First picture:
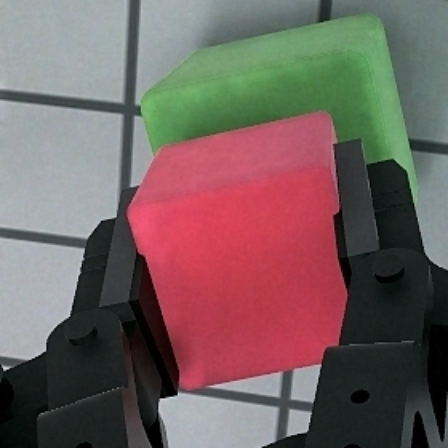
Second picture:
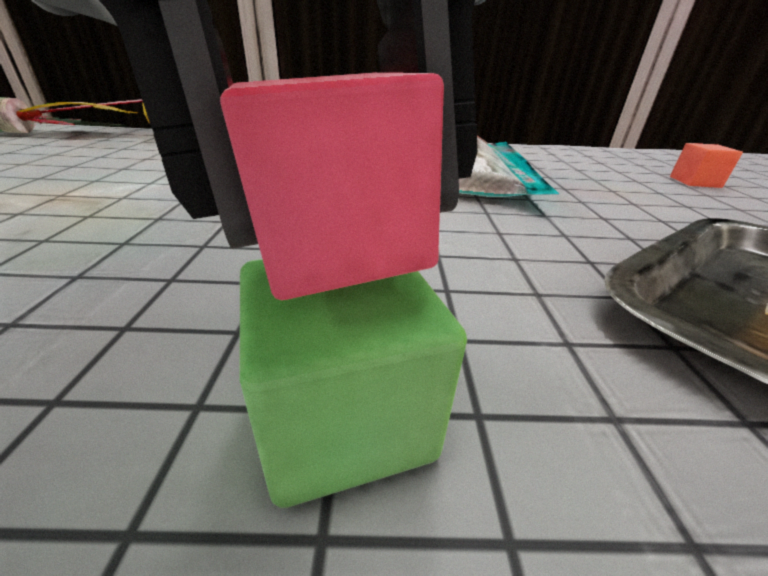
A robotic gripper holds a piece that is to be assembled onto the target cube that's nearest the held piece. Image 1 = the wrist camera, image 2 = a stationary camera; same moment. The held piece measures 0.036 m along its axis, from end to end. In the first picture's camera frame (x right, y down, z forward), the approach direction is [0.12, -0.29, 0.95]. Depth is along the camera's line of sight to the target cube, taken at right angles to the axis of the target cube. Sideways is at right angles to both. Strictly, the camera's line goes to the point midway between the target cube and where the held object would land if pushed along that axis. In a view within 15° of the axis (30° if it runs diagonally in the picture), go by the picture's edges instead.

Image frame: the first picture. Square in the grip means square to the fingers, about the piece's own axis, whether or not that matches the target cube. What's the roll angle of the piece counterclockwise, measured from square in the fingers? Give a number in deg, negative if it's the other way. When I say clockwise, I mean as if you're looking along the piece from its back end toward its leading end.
0

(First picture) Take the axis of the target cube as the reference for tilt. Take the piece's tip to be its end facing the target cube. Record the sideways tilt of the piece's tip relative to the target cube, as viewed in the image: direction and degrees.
Left, 6°

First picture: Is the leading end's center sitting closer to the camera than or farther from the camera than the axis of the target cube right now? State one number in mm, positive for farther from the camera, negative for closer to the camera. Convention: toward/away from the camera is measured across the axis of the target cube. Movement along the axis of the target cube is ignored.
2.6

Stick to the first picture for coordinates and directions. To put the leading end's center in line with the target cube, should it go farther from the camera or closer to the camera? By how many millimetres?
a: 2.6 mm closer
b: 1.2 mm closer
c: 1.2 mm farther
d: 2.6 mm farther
a
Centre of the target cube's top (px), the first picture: [274, 183]
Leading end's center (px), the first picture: [264, 210]
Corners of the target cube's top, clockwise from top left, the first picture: [137, 99], [361, 52], [409, 266], [195, 303]
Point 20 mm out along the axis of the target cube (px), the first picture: [259, 214]
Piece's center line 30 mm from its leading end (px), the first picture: [253, 269]
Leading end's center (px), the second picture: [343, 250]
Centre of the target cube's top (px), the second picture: [341, 290]
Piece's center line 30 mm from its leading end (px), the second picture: [325, 115]
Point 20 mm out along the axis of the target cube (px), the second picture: [339, 216]
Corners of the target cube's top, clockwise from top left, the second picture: [241, 258], [397, 241], [469, 331], [242, 376]
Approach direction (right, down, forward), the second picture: [-0.04, 0.83, 0.55]
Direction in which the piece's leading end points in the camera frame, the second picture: [0.06, 0.84, 0.54]
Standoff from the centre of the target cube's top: 10.1 mm
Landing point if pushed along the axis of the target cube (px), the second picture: [343, 284]
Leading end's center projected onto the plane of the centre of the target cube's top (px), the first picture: [271, 194]
